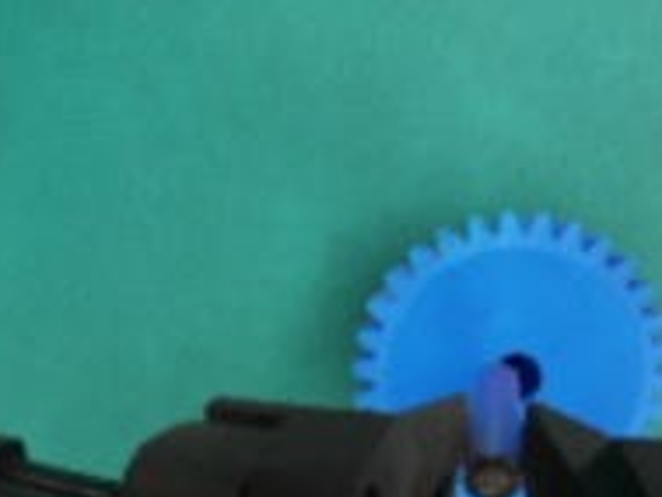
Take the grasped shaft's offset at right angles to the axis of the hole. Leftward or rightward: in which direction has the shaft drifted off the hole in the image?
Leftward

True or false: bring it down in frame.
True

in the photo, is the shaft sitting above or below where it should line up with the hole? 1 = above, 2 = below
1

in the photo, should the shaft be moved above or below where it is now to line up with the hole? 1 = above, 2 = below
2

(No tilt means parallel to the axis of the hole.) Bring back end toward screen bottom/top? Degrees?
Toward screen top, 9°

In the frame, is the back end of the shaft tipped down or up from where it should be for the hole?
down

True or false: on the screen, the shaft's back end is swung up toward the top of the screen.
False

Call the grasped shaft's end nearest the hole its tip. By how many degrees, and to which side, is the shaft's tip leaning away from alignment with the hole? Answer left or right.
4 degrees, right

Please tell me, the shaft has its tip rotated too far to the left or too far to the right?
Too far to the right.
